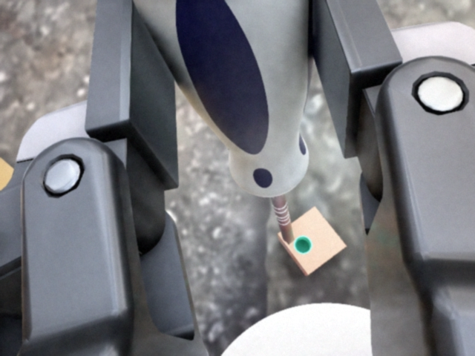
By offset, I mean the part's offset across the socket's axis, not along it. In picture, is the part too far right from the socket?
No
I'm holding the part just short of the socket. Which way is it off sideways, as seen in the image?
Left.
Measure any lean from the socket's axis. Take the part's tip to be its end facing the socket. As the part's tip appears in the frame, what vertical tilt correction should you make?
Tip tilted up
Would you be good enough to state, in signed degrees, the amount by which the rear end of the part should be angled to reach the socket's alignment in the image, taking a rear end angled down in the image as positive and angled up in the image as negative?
+10.2°
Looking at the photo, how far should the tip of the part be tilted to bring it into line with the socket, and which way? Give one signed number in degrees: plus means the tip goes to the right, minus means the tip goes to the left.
-3.7°
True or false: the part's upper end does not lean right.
true
